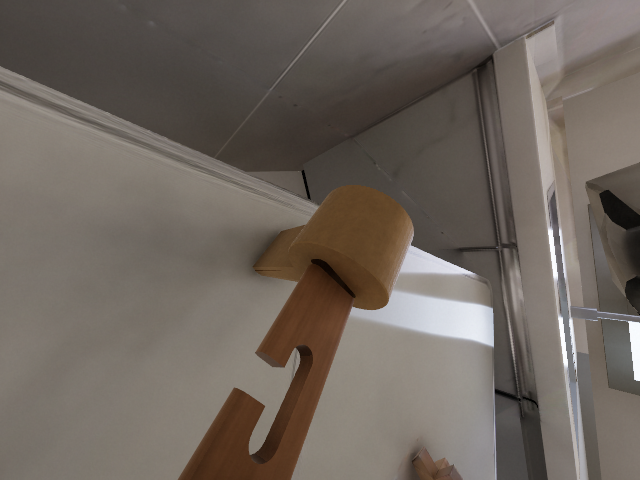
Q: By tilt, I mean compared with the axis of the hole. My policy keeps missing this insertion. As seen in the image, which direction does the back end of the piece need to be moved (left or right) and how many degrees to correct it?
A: Left, 3 degrees
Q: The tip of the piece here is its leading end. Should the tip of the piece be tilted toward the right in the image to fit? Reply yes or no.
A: yes
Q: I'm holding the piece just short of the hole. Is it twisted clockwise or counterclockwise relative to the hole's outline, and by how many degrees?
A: Counterclockwise, 14 degrees.
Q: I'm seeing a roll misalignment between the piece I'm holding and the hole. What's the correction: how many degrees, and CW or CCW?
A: 14° CW
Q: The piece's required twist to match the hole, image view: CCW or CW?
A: CW
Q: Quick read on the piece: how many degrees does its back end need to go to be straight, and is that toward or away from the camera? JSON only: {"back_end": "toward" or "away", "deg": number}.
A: {"back_end": "away", "deg": 13}
